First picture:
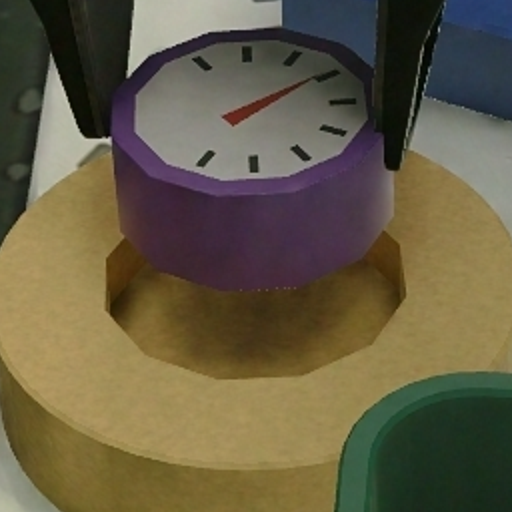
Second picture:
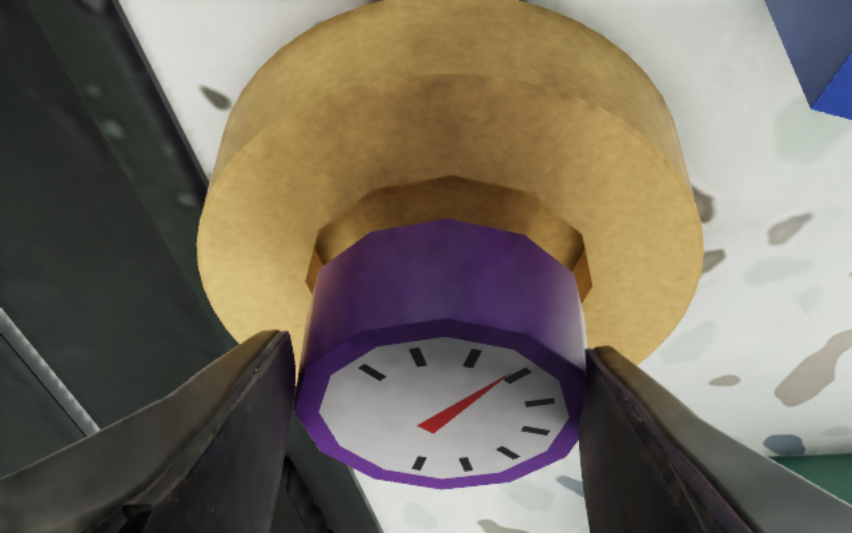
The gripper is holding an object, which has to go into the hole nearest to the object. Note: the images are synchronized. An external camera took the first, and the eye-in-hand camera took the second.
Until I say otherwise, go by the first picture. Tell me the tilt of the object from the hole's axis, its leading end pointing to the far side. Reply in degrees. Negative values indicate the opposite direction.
0
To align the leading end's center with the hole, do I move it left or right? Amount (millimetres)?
left, 0.7 mm
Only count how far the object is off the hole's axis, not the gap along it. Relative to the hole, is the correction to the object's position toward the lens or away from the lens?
Toward the lens
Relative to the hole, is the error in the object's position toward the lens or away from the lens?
Away from the lens
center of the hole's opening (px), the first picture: [254, 276]
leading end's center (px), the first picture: [255, 202]
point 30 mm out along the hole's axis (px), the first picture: [248, 135]
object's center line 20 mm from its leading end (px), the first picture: [250, 107]
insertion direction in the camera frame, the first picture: [0.04, 0.79, 0.61]
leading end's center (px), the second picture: [445, 316]
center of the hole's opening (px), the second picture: [448, 283]
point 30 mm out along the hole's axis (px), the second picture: [448, 420]
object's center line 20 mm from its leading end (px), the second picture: [443, 414]
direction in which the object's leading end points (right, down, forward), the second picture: [0.03, -0.74, 0.68]
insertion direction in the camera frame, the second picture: [0.02, -0.73, 0.69]
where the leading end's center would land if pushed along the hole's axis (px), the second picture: [445, 264]
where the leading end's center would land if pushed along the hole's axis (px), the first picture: [257, 257]
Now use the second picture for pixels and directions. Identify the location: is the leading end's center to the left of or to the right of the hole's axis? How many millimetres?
left, 0.5 mm
